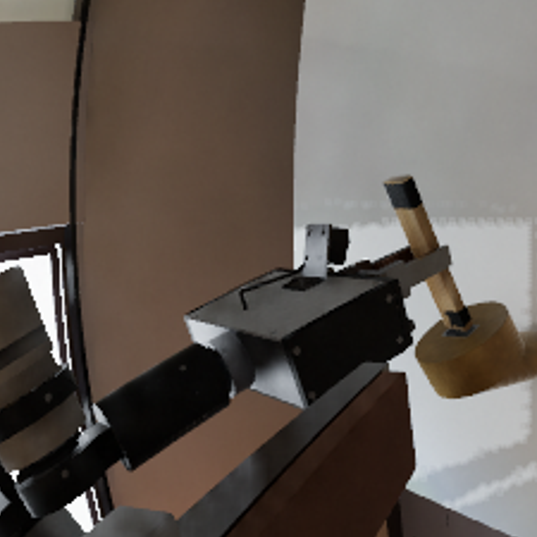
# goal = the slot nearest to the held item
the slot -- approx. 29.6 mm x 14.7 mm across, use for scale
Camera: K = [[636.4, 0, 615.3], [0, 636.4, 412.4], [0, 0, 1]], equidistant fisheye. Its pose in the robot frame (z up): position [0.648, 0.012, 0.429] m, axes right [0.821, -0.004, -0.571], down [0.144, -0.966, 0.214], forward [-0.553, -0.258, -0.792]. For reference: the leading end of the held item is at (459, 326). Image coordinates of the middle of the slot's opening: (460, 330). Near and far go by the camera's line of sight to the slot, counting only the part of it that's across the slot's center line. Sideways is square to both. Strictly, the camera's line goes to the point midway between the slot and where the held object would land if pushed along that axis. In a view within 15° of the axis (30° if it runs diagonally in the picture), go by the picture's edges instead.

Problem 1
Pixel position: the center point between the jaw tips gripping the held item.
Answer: (431, 254)
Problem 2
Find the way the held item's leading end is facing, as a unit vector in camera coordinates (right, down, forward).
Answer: [0.20, 0.70, 0.69]
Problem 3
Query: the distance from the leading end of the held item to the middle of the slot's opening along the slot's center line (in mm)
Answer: 3.1 mm
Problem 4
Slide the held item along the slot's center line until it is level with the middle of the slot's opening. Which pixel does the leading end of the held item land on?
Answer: (461, 329)
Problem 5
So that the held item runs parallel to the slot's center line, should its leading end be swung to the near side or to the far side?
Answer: Near side
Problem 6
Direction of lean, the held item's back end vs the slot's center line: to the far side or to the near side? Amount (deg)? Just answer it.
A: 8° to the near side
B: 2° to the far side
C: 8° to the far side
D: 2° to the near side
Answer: A
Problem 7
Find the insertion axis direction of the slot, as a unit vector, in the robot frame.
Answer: [0.03, -0.87, -0.49]
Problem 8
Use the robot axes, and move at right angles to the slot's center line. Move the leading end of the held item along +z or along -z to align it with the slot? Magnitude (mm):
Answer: Hard to tell from this view: somewhere between 7.0 mm -z and 5.0 mm +z. I'd look again from closer, or from another side.
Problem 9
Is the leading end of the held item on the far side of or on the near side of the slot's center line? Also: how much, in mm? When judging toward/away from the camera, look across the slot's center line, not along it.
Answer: Can't tell exactly from this view: somewhere between 3.0 mm to the near side and 18.0 mm to the far side. A closer look or another angle would help.
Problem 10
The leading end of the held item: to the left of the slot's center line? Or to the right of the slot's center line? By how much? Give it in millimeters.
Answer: Right, 1.3 mm
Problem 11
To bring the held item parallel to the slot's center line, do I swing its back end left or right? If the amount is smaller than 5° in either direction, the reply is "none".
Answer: none
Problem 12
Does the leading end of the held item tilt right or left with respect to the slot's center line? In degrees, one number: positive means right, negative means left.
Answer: -3
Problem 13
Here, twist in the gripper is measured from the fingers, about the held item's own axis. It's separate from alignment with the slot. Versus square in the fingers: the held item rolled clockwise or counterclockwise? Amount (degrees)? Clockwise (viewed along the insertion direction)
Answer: Can't tell exactly from this view: probably between 7° clockwise and 28° counterclockwise. I'd look again from closer, or from another side.
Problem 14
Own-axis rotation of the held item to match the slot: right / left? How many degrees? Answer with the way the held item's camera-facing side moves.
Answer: Hard to tell from this view: somewhere between 18° left and 17° right. A closer look or another angle would help.
